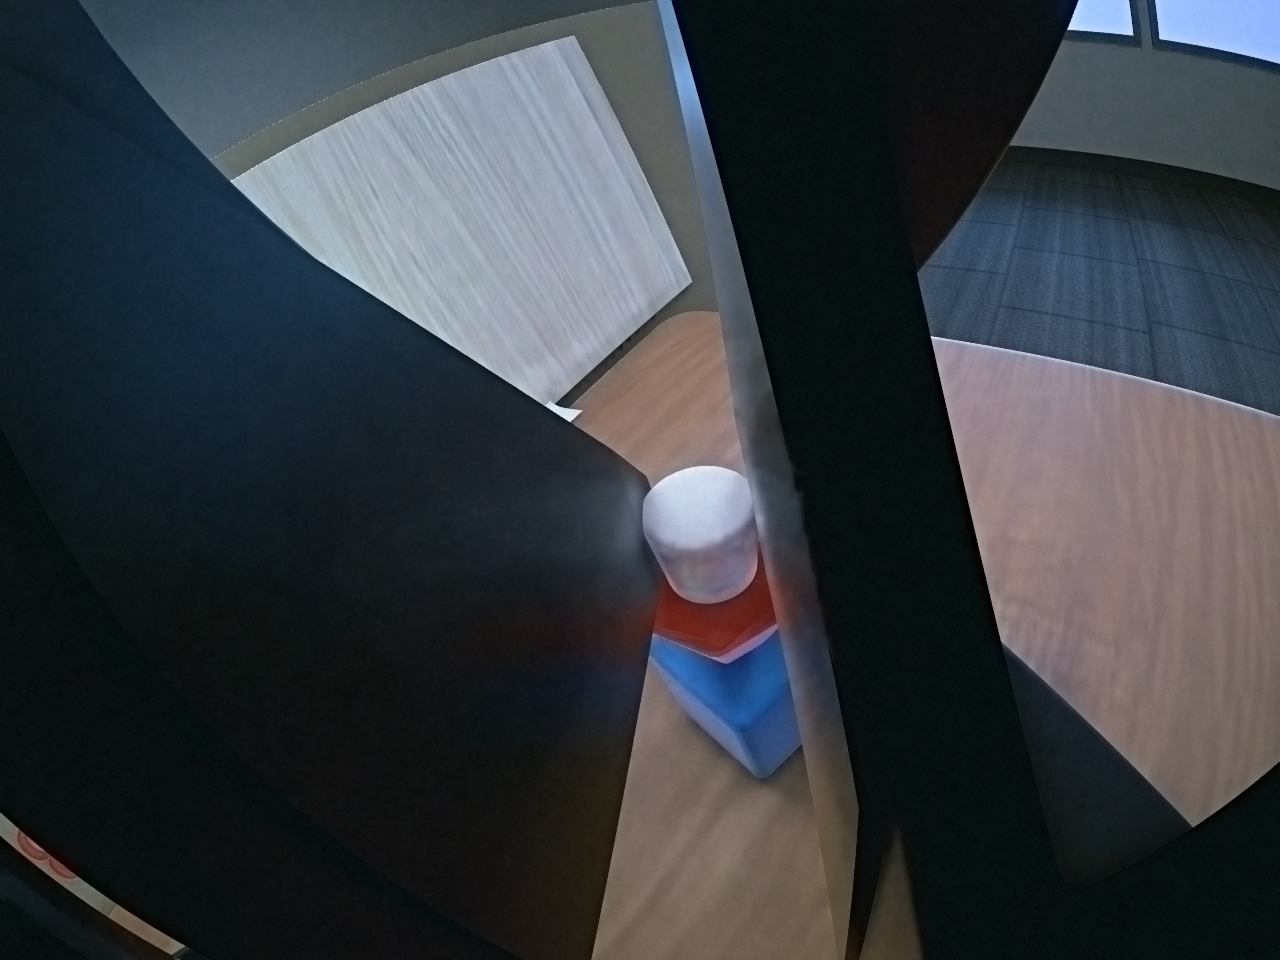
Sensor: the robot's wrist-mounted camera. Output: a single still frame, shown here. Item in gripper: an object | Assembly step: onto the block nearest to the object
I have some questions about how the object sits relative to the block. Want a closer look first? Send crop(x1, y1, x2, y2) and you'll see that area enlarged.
crop(570, 400, 1000, 830)
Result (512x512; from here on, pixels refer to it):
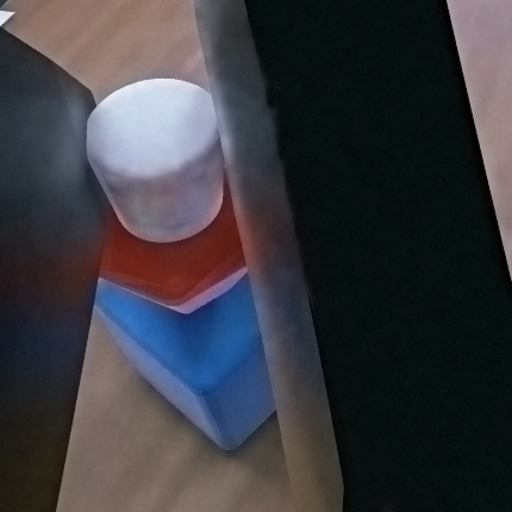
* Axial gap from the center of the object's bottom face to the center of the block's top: 4 mm
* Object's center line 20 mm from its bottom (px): (166, 187)
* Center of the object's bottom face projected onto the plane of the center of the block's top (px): (191, 285)
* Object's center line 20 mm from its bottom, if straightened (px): (155, 191)
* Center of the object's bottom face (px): (186, 271)
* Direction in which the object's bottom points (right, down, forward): [0.24, 0.73, 0.63]
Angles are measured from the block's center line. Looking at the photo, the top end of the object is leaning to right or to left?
right
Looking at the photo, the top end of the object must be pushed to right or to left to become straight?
left
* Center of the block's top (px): (208, 274)
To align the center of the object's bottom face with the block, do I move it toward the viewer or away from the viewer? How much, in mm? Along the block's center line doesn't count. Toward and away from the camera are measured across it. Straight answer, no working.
1 mm away
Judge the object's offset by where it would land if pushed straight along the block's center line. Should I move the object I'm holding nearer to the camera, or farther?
I should move it farther.
